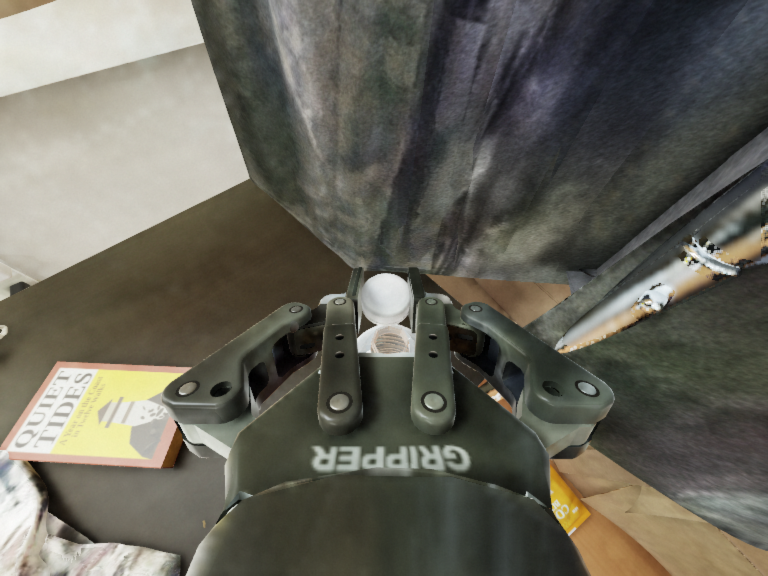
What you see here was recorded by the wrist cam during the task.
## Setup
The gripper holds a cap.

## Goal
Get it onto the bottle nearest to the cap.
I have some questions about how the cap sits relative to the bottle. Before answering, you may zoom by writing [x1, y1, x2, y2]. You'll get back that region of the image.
[310, 270, 430, 390]
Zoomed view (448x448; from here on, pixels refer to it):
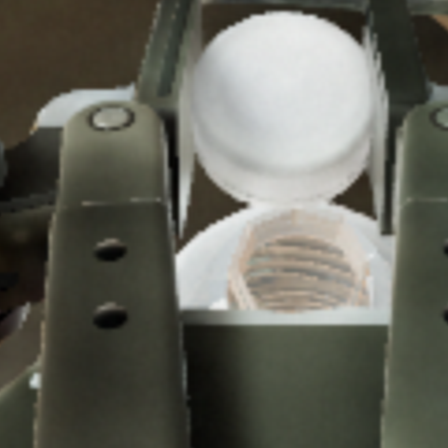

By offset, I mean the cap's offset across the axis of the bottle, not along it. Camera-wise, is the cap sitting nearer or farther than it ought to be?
farther

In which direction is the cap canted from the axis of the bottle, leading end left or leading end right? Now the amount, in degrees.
1.0° left

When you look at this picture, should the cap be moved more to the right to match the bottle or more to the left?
right

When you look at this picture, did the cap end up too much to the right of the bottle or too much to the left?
left

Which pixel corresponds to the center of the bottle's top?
[298, 264]

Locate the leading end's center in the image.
[283, 126]

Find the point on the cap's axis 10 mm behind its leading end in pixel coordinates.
[284, 94]

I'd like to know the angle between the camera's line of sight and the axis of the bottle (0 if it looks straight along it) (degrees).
20.8

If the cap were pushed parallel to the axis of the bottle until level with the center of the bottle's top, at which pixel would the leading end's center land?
[284, 178]
